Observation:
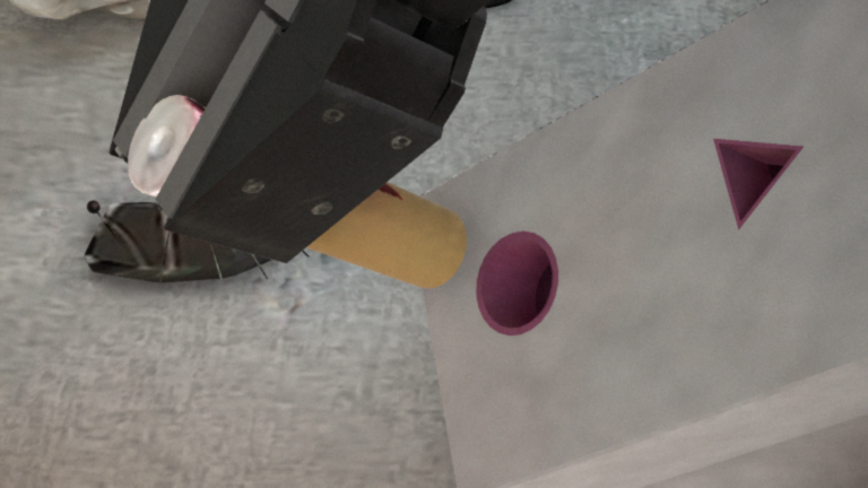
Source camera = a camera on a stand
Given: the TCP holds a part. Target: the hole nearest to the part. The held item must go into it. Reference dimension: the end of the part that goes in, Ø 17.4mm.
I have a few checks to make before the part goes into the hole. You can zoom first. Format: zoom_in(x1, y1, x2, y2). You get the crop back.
zoom_in(330, 100, 680, 450)
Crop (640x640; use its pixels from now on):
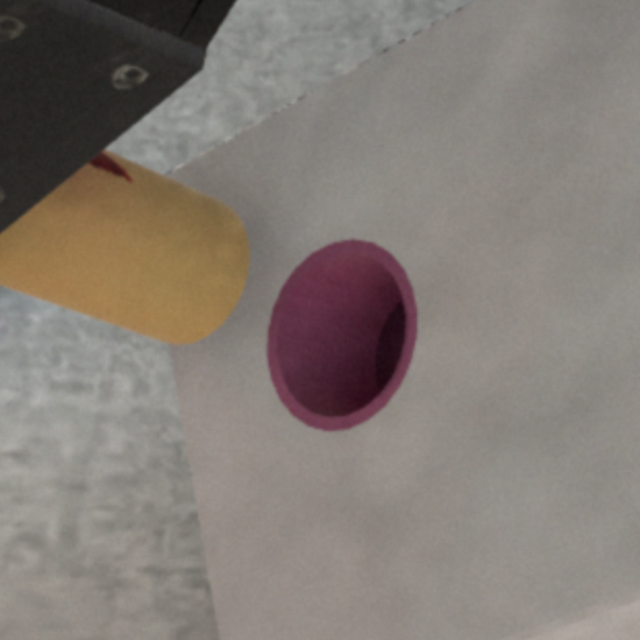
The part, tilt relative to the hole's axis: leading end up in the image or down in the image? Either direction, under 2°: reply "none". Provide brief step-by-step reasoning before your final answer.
Leading end at [192, 271]
20 mm back along its center line: [71, 225]
If it were straight, that would be at [64, 239]
The difference has a component of 15.8 px up in the image
At about 9.38 px/mm, that's 15.8 / 9.38 = 1.7 mm
Its tail end leans asin(1.7 / 20) = 5° that way, so its leading end points down in the image
=> Down
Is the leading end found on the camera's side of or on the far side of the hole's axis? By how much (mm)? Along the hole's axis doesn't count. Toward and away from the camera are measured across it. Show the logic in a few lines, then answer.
Leading end at [192, 271], hole at [340, 334]
Gap along the axis ≈ 16.0 mm
Pushed straight in, it lands at [284, 294]
Its miss has a component of 63.2 px away from the camera
Scale that way ≈ 6.44 px/mm
Offset = 63.2 / 6.44 = 9.8 mm
=> Far side, 9.8 mm
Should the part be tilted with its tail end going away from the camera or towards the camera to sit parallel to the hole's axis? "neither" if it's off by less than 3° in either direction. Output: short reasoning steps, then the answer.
If it were straight, the part would be seen about 45° from end-on
It's seen about 44° from end-on
Its tail end leans 45 - 44 = 1° towards the camera, so its leading end points away from the camera
=> neither
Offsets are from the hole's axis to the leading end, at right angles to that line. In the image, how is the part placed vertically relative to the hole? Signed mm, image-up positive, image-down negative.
+3.0 mm
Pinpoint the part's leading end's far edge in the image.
[139, 258]
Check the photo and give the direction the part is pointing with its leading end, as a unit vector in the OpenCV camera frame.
[0.64, 0.25, 0.72]
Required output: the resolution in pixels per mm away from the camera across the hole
6.6
